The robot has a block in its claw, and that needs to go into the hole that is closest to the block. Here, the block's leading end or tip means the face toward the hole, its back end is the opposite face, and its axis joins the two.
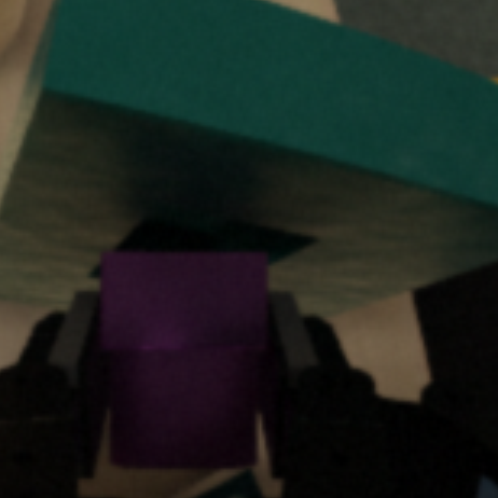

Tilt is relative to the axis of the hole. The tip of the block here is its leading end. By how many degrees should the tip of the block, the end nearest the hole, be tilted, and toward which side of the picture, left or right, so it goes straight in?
6° to the right

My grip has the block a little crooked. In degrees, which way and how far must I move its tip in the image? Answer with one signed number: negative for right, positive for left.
-6°

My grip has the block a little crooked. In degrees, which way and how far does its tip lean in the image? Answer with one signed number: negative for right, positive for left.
6°

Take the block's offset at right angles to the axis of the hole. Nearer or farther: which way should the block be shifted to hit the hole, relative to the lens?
Farther

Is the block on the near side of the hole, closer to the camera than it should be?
Yes

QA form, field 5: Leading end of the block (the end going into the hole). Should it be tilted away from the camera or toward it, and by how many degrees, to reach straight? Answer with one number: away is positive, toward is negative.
5°

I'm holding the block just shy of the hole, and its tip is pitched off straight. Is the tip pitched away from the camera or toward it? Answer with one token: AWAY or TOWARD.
TOWARD
